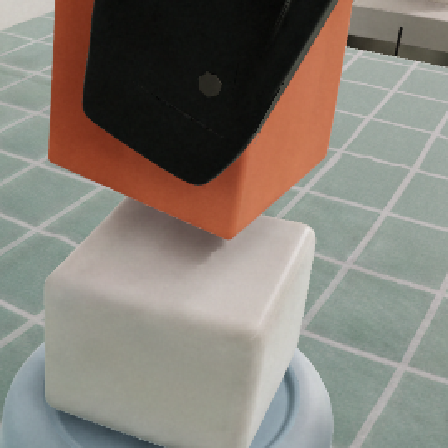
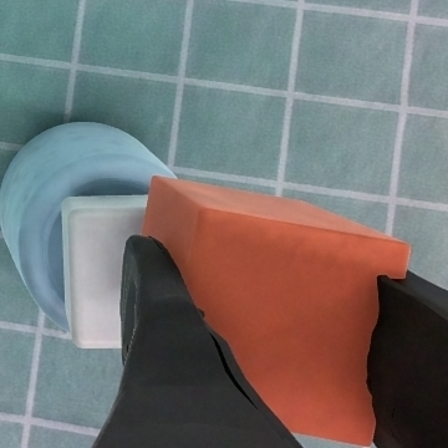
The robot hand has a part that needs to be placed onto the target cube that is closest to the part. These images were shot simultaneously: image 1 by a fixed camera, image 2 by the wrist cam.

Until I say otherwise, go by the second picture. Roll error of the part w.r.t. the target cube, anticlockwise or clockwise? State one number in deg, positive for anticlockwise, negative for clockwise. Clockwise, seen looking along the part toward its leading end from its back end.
-12

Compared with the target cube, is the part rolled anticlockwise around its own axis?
no

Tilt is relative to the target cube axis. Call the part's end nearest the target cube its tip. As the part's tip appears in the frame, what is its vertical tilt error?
Tip tilted up

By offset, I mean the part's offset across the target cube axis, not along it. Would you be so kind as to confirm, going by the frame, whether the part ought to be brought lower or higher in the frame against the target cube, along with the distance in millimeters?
Lower, 6.3 mm

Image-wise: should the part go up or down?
Down
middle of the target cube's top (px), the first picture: (188, 249)
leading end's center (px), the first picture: (192, 161)
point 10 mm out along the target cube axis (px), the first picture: (193, 192)
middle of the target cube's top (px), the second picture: (139, 279)
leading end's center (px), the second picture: (213, 261)
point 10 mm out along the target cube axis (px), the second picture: (148, 292)
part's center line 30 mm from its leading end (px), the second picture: (273, 316)
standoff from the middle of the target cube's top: 6.7 mm
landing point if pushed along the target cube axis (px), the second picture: (203, 254)
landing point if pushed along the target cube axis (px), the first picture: (190, 196)

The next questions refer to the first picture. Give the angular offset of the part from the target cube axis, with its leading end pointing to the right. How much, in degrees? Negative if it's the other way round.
-4

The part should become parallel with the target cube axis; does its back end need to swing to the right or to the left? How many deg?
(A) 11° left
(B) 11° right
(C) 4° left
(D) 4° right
C

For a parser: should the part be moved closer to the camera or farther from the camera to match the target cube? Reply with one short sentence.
It should be moved closer to the camera.

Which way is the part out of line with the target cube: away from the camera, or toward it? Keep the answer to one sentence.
It is out of line away from the camera.
